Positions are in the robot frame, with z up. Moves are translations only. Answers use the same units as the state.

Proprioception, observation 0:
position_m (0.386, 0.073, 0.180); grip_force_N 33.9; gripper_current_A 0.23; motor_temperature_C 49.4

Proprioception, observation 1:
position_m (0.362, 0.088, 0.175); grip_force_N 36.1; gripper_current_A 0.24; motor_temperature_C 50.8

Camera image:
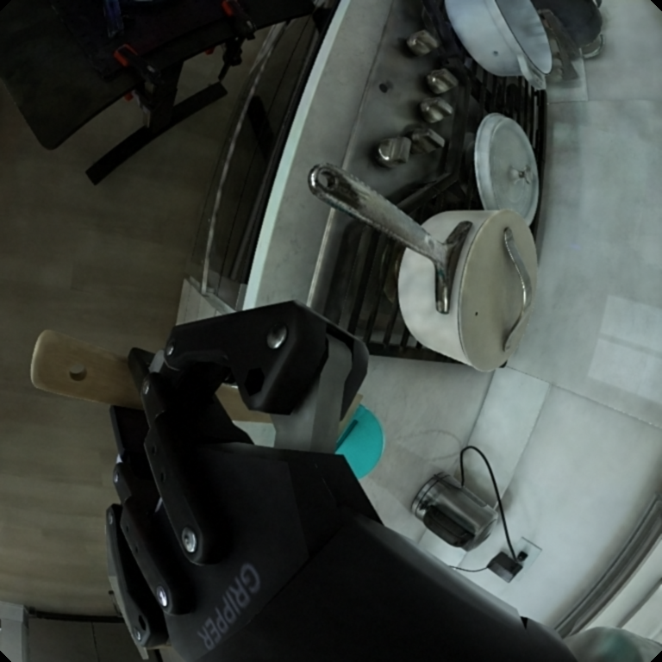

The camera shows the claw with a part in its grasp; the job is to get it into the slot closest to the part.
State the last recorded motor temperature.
50.8 C

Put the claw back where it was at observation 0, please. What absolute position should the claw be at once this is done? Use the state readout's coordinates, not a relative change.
(0.386, 0.073, 0.180)
